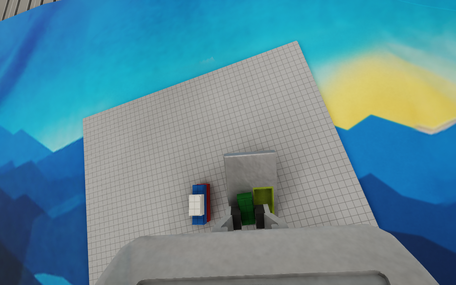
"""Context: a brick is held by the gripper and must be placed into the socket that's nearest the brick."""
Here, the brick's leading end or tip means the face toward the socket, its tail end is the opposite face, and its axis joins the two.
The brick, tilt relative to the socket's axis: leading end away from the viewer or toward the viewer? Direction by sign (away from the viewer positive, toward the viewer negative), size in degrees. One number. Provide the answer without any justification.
0
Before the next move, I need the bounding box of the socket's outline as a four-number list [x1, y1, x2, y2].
[254, 188, 273, 218]
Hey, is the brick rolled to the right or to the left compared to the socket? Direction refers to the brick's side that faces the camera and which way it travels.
left
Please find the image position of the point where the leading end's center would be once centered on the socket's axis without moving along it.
(264, 204)
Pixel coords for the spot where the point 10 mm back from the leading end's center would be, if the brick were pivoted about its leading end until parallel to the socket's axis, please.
(247, 211)
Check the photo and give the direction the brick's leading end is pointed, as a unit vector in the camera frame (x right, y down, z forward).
[0.04, -0.22, 0.97]
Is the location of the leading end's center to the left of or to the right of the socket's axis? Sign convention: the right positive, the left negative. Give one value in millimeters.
-19.1
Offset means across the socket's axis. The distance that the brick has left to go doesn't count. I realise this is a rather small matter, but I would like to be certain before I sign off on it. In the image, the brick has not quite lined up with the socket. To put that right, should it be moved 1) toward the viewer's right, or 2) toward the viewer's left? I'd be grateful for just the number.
1
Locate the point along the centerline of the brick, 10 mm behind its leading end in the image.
(247, 211)
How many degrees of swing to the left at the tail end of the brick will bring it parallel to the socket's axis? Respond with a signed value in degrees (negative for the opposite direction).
0
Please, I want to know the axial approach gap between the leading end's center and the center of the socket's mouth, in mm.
1.5
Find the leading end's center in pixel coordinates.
(246, 206)
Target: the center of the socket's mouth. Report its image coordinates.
(263, 203)
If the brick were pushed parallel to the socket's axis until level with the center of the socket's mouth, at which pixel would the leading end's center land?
(246, 205)
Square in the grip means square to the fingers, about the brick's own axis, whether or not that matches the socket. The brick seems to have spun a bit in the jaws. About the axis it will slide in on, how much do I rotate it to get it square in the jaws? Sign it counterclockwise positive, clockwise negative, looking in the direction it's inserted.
-6°
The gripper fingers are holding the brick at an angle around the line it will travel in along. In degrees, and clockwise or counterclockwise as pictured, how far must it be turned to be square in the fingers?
6 degrees, clockwise
